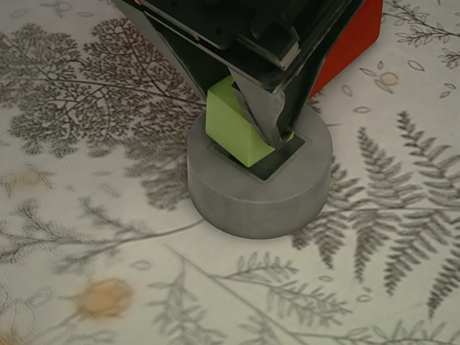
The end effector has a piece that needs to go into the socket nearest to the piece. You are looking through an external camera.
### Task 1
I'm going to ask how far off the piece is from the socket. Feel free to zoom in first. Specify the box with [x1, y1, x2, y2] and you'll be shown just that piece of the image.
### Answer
[160, 60, 370, 270]
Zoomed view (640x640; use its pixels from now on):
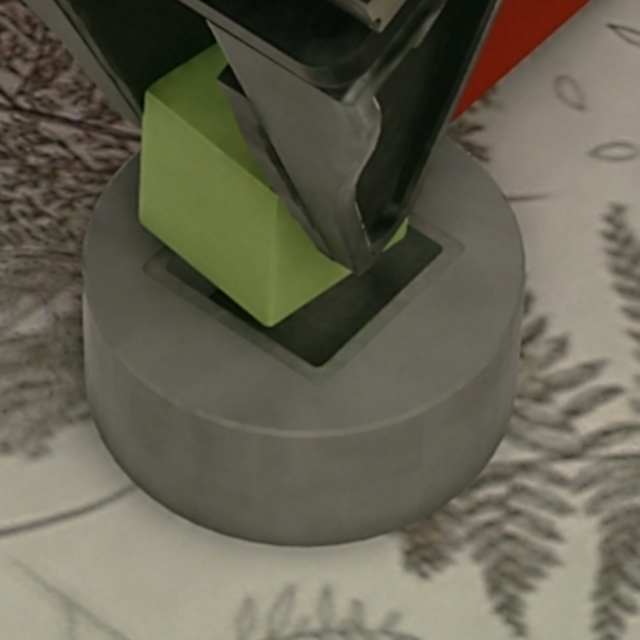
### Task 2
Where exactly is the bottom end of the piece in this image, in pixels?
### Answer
(272, 230)
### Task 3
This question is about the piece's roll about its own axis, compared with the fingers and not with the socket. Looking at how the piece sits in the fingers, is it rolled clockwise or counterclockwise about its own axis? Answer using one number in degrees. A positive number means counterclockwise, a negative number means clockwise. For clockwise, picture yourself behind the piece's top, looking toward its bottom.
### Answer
-6
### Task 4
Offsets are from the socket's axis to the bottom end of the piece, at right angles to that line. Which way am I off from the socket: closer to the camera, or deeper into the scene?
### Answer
Deeper into the scene.
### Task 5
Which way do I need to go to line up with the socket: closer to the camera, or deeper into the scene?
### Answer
Closer to the camera.
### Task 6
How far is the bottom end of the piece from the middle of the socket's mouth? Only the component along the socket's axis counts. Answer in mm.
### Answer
1.6 mm
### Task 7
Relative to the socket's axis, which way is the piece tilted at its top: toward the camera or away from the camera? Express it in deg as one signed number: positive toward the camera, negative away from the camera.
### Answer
-3
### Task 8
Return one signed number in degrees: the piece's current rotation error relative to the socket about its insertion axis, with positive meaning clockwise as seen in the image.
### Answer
7
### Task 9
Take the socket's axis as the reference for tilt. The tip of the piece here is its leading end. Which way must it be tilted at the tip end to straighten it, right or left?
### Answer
right
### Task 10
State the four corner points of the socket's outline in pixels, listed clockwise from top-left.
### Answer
(161, 267), (289, 149), (446, 248), (318, 370)
